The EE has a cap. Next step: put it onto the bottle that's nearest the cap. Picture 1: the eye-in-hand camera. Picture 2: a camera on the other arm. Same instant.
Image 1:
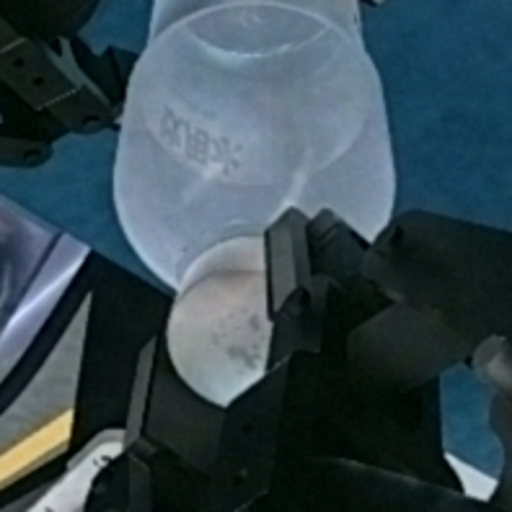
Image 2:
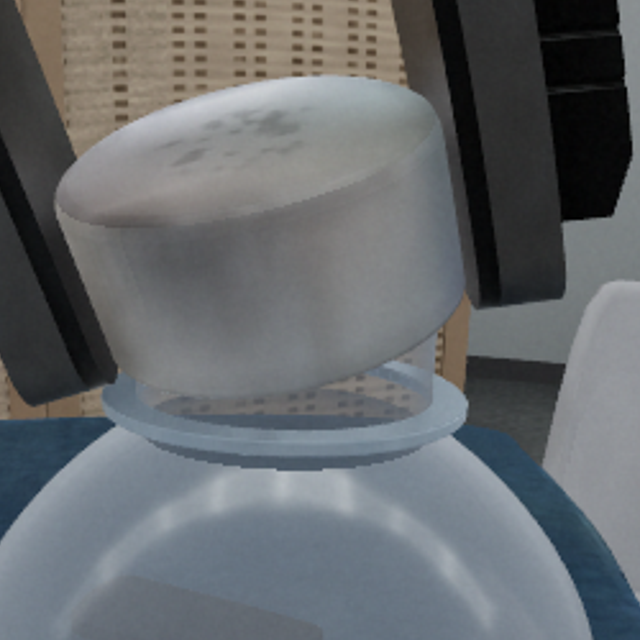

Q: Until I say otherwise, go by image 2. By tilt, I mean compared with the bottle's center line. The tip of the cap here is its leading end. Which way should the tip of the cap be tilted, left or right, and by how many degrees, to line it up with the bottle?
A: Left, 13 degrees

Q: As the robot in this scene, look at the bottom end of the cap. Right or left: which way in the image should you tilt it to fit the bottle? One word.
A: left

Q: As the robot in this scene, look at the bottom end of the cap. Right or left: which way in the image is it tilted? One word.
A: right

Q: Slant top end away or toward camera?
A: away

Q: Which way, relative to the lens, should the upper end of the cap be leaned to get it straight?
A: Away from the lens
